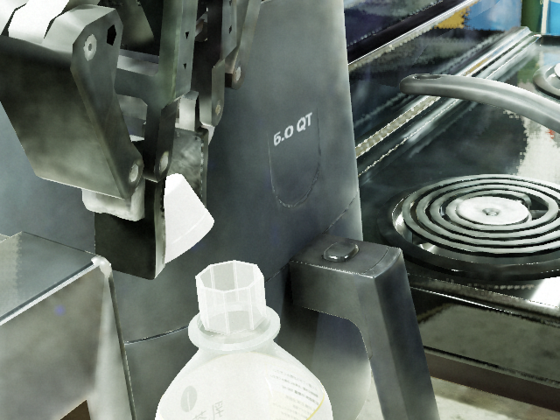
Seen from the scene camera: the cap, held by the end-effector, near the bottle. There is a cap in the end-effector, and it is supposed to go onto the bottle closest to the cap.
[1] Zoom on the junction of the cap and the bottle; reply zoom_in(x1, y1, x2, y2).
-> zoom_in(60, 90, 360, 390)
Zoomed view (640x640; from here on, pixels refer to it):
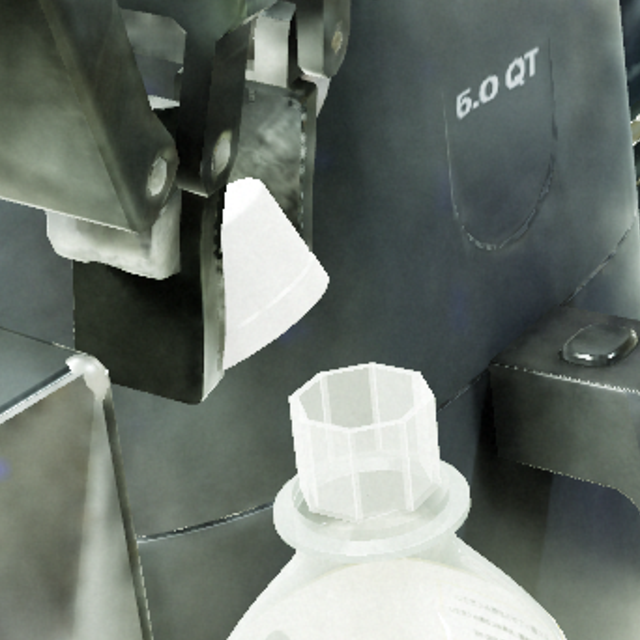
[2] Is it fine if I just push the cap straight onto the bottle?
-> No. Tilt the cap's top 26° right and 9° toward the camera, pivoting on its lower end. Move the cap 16.1 mm right. Then slide it straight on.
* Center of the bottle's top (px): (361, 396)
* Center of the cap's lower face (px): (251, 327)
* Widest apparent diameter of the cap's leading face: 184 px
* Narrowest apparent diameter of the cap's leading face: 44 px
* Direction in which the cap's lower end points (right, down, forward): [0.52, 0.81, 0.27]
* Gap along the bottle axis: 15.2 mm
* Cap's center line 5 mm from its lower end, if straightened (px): (248, 299)
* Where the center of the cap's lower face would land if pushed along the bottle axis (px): (262, 411)
